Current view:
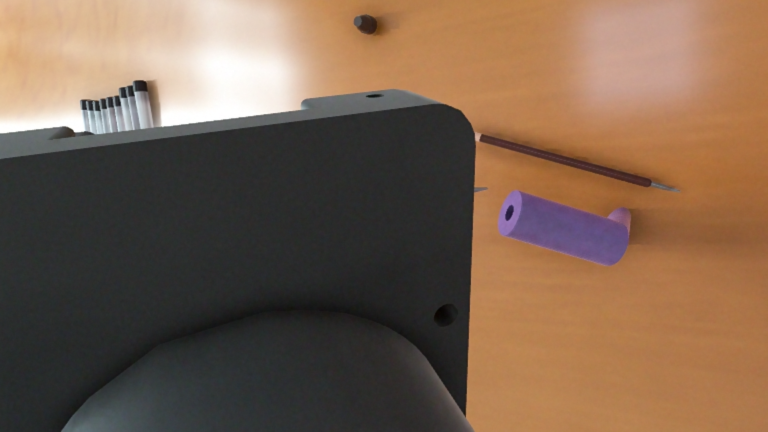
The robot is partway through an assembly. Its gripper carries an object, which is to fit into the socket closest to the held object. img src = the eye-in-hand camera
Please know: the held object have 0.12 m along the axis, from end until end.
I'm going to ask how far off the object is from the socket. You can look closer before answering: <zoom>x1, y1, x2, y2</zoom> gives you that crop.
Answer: <zoom>430, 140, 530, 240</zoom>
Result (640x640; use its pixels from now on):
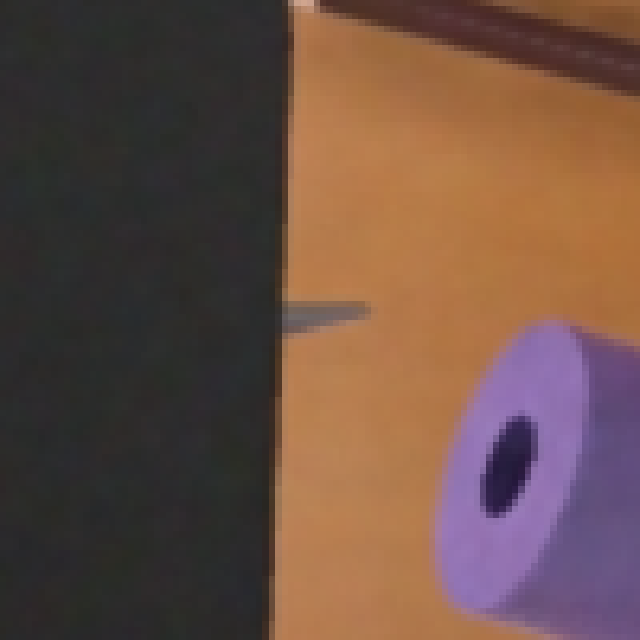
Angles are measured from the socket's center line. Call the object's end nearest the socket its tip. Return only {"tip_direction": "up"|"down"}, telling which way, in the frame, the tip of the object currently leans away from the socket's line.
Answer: {"tip_direction": "up"}
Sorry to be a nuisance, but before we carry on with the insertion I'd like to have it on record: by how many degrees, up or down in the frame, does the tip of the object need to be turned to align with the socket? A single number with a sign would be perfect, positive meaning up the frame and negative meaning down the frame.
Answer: -22°
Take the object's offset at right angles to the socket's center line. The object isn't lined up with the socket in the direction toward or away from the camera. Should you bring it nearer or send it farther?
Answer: Nearer
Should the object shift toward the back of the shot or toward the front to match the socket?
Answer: Toward the front
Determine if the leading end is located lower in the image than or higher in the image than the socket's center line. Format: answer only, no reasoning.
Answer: higher
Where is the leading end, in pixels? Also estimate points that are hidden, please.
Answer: [373, 308]
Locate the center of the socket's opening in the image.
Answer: [508, 466]
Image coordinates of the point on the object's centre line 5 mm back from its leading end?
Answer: [293, 318]
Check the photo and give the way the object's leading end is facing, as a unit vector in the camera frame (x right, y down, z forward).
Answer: [0.98, -0.12, 0.19]
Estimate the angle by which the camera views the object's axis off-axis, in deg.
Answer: 66 degrees
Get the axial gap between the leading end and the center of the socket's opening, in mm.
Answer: 7.4 mm
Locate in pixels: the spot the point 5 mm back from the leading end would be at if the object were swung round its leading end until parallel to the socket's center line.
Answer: [294, 284]
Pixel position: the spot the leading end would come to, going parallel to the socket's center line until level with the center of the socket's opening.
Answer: [489, 344]
